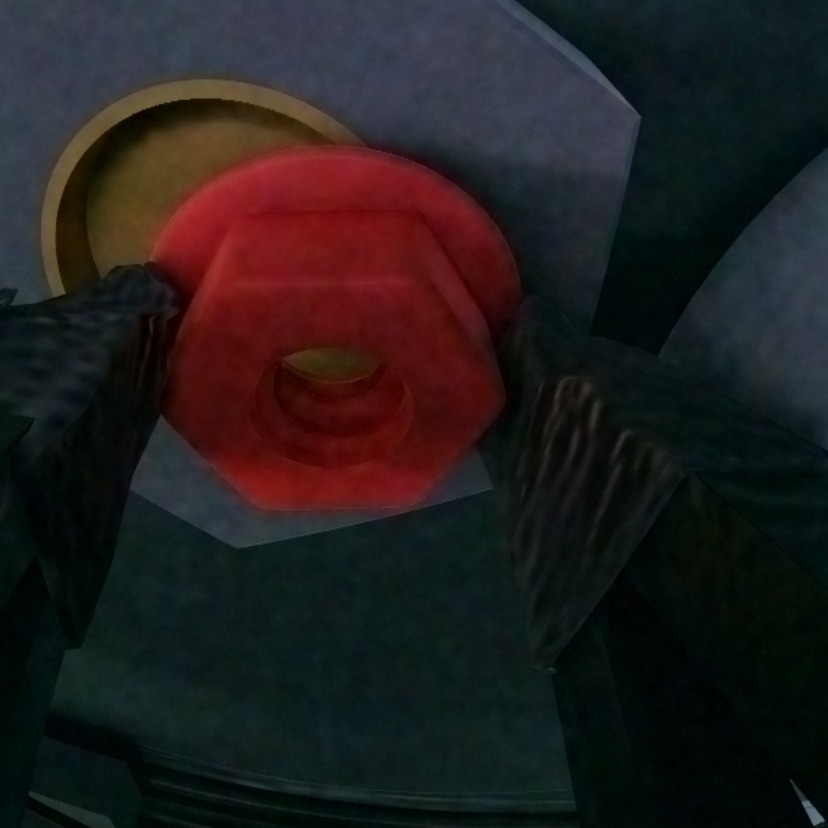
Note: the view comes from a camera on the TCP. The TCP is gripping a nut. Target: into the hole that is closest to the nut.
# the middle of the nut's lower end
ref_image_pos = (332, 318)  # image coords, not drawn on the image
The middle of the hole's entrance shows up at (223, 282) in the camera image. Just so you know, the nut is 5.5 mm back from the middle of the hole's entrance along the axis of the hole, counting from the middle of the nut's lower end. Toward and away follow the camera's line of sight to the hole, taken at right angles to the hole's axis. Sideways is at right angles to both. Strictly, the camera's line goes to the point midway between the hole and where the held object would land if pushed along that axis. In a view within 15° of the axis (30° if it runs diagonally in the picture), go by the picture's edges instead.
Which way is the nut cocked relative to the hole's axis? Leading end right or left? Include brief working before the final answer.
Leading end at (332, 318)
10 mm back along its center line: (331, 390)
If it were straight, that would be at (315, 385)
The difference has a component of 16.3 px right
At about 12.47 px/mm, that's 16.3 / 12.47 = 1.3 mm
Its rear end leans asin(1.3 / 10) = 7° that way, so its leading end points left
Answer: Left

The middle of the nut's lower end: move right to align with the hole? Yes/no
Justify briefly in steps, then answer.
Leading end at (332, 318), hole at (223, 282)
Gap along the axis ≈ 5.5 mm
Pushed straight in, it lands at (339, 288)
Its miss has a component of 110.1 px right
Scale that way ≈ 10.09 px/mm
Offset = 110.1 / 10.09 = 10.9 mm
Answer: No

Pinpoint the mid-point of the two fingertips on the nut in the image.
(336, 317)

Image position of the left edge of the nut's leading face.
(150, 259)

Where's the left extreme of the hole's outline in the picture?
(57, 210)

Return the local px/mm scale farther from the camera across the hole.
8.2
